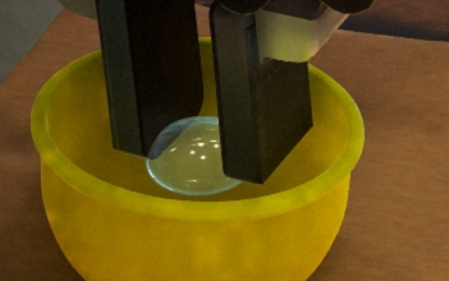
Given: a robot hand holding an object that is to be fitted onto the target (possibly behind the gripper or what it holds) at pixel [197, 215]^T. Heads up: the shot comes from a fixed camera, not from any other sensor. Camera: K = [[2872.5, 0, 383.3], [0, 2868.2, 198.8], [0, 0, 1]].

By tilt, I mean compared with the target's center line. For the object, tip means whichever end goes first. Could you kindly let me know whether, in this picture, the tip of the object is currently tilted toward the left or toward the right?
The tip is tilted toward the right.
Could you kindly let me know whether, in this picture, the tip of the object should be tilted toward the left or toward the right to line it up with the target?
The tip should be tilted toward the left.
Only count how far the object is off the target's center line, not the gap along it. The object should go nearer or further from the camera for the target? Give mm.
Nearer, 0.7 mm.
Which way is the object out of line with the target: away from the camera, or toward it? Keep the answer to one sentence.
It is out of line away from the camera.
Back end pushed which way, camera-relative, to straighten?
Away from the camera.
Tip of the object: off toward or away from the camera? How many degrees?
Away, 5°
